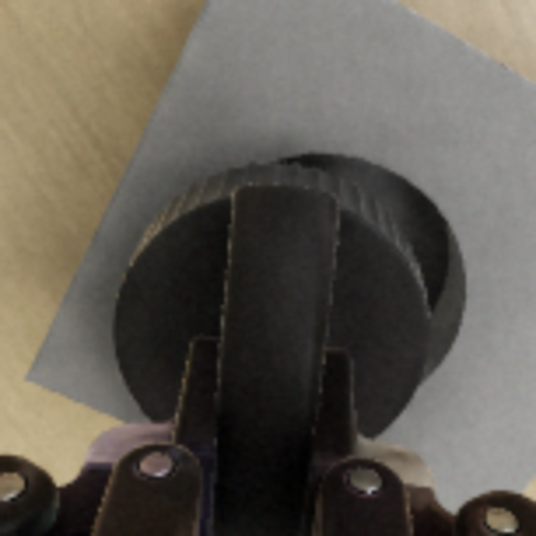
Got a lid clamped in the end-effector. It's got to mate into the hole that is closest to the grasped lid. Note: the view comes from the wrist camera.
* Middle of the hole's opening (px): (321, 296)
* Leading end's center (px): (276, 300)
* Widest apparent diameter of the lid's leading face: 291 px
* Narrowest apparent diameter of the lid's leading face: 260 px
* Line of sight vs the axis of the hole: 24°
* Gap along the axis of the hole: 5.0 mm
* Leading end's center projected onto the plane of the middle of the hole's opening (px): (277, 291)

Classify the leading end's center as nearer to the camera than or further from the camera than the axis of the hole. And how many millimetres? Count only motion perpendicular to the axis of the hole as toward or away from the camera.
0.8 mm nearer

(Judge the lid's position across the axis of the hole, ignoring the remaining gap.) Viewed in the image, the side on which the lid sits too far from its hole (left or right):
Left

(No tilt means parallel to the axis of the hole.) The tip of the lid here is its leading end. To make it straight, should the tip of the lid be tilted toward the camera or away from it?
The tip should be tilted 2° away from the camera.
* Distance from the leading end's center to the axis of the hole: 10.8 mm
